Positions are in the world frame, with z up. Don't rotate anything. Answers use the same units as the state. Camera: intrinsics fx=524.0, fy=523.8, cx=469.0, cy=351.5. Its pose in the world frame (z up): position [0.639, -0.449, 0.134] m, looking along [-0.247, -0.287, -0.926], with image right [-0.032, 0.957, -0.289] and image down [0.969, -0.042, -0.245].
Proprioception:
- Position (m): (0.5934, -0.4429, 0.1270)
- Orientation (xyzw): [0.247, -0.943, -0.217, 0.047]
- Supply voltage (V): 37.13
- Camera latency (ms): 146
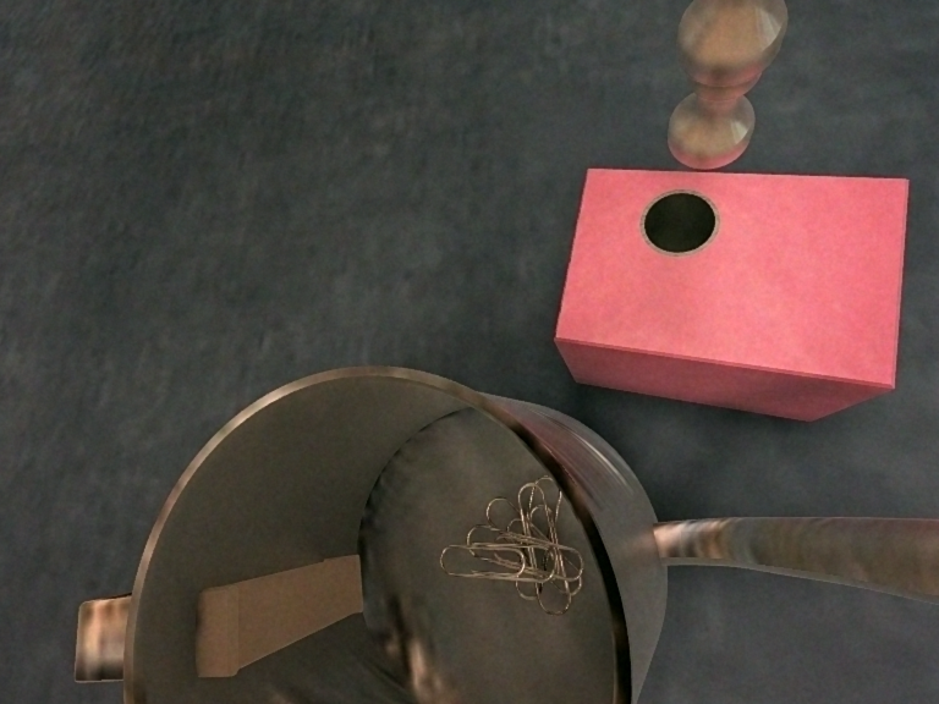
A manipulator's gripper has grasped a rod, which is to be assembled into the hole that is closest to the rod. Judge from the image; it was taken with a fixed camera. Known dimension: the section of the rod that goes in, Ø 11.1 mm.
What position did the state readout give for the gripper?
(0.5934, -0.4429, 0.1270)
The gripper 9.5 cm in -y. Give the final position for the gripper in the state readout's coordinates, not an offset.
(0.5934, -0.5379, 0.1270)
